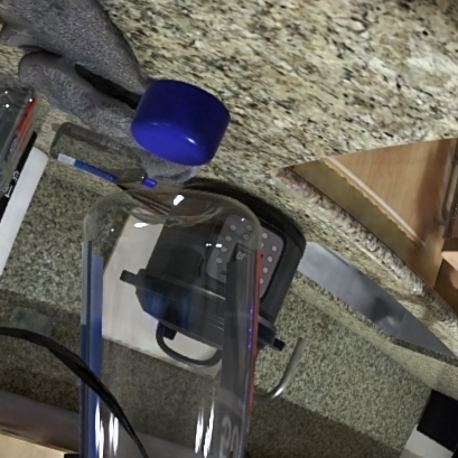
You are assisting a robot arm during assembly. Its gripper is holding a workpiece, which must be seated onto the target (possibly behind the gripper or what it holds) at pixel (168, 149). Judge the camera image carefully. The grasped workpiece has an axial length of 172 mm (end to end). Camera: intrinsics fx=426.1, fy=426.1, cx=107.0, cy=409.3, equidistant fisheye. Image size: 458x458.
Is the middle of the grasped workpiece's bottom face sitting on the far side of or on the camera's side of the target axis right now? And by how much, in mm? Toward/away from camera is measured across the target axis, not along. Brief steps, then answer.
Leading end at (170, 204), target at (168, 149)
Gap along the axis ≈ 15.2 mm
Pushed straight on, it lands at (185, 169)
Its miss has a component of 11.8 px away from the camera
Scale that way ≈ 0.9 px/mm
Offset = 11.8 / 0.9 = 13.1 mm
Answer: 13.1 mm to the far side
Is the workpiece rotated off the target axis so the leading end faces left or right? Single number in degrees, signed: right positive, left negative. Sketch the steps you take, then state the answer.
Leading end at (170, 204)
50 mm back along its center line: (166, 337)
If it were straight, that would be at (119, 327)
The difference has a component of 47.7 px right
At about 2.71 px/mm, that's 47.7 / 2.71 = 17.6 mm
Its tail end leans asin(17.6 / 50) = 21° that way, so its leading end points left
Answer: -21
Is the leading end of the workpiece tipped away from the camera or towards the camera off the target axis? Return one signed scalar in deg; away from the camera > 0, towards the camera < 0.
2
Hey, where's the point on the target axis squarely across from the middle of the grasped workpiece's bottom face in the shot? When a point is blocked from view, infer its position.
(152, 186)
